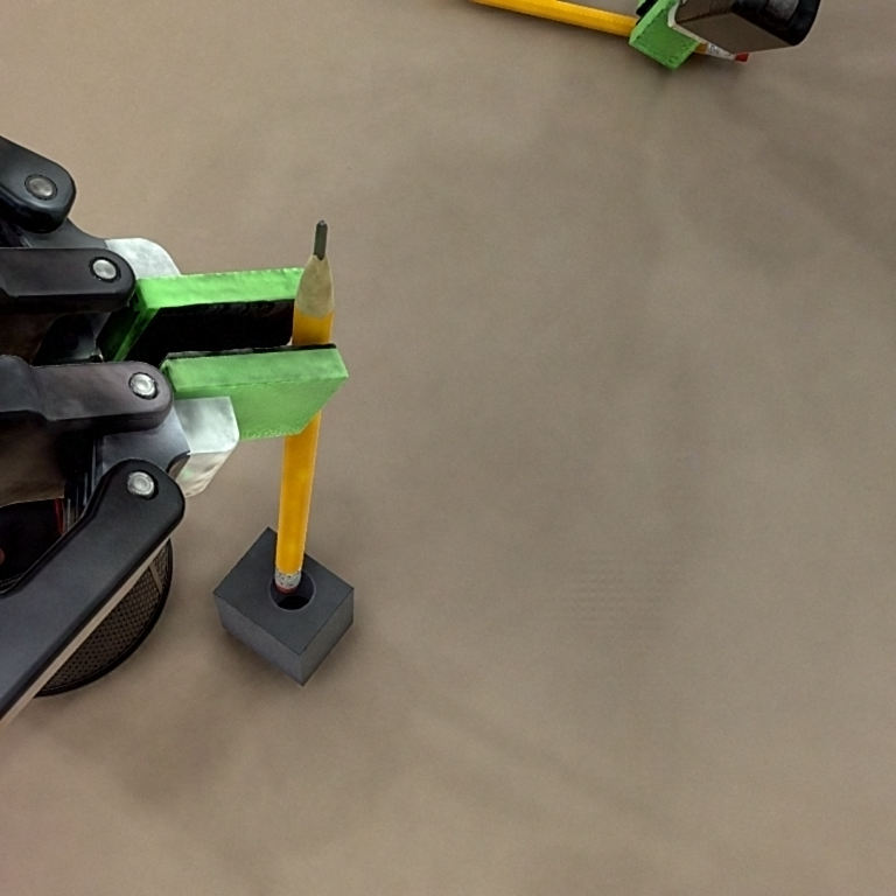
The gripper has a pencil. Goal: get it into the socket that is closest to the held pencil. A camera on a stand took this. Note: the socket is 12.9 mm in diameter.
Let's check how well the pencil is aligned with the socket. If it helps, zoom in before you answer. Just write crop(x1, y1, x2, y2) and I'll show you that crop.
crop(230, 510, 350, 630)
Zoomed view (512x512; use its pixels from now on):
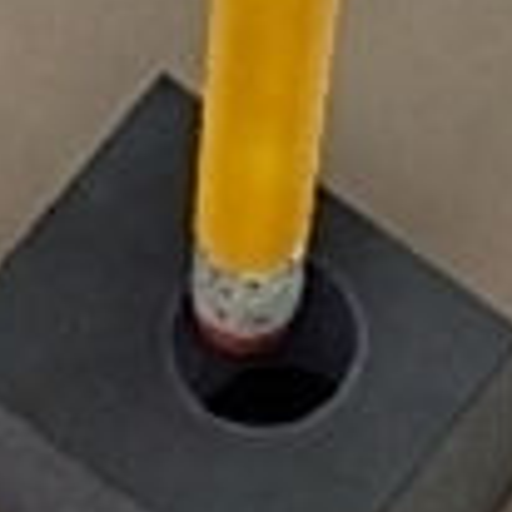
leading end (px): (244, 308)
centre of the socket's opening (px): (264, 338)
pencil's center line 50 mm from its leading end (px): (271, 35)
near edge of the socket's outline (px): (274, 427)
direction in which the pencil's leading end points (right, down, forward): [-0.14, 0.42, 0.89]
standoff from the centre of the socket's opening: 0.15 cm
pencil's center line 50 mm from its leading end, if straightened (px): (212, 44)
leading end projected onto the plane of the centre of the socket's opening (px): (245, 315)

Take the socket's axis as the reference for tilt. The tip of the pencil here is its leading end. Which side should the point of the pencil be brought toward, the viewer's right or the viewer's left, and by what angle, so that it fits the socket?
The viewer's right, 4°

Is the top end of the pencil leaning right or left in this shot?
Right.

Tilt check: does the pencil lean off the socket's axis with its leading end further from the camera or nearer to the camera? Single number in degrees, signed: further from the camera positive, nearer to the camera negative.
0

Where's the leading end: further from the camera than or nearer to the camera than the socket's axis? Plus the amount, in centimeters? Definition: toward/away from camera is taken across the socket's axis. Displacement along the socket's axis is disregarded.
further, 0.19 cm

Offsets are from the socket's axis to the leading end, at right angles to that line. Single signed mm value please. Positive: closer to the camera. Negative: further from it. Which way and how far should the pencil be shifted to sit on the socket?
1.9
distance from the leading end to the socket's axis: 0.22 cm
